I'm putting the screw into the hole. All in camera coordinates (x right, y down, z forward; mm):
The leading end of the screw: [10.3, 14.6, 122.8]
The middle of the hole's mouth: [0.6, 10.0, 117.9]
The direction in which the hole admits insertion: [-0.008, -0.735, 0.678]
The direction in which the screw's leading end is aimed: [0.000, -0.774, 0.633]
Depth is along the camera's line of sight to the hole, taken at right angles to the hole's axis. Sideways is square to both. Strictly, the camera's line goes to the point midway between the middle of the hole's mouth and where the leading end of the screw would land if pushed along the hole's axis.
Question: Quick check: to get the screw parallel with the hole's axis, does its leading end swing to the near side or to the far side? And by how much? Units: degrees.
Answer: Far side, 3°
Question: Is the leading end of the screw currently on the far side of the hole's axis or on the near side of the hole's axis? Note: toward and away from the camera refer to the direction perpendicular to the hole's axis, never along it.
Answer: Far side
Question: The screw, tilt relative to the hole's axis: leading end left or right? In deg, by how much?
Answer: Right, 1°
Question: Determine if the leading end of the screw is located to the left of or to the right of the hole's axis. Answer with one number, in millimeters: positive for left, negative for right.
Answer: -9
